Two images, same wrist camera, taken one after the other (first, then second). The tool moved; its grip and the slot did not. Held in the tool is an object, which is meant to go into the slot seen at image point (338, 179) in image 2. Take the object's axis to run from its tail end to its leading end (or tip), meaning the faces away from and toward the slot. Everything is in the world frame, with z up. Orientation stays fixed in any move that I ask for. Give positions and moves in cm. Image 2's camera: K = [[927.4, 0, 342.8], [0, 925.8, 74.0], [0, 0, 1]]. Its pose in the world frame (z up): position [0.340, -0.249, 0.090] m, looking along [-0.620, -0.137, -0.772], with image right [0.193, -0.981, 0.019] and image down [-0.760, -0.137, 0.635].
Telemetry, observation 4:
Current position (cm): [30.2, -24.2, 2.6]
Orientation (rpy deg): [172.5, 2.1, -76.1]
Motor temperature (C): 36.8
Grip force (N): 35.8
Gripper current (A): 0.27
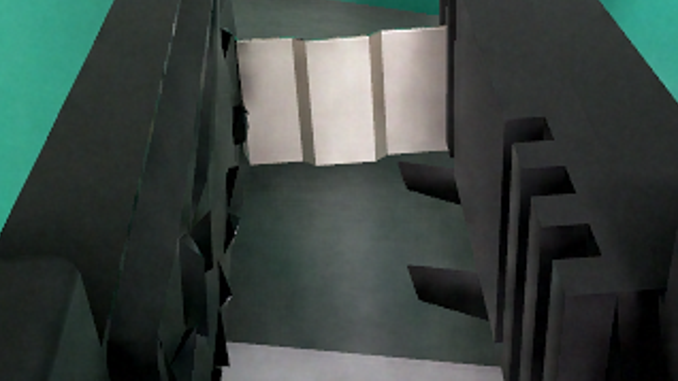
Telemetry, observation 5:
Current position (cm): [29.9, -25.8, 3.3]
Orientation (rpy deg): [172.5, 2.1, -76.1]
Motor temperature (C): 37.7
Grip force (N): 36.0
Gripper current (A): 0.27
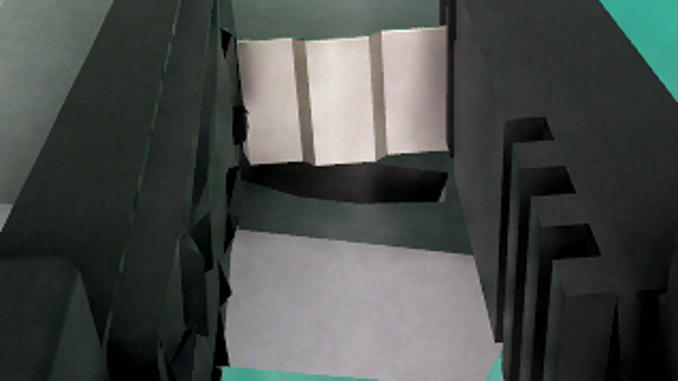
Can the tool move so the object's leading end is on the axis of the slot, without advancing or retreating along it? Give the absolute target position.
[29.9, -25.7, 3.3]
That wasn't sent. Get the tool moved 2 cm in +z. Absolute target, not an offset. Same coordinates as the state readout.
[29.9, -25.8, 5.3]
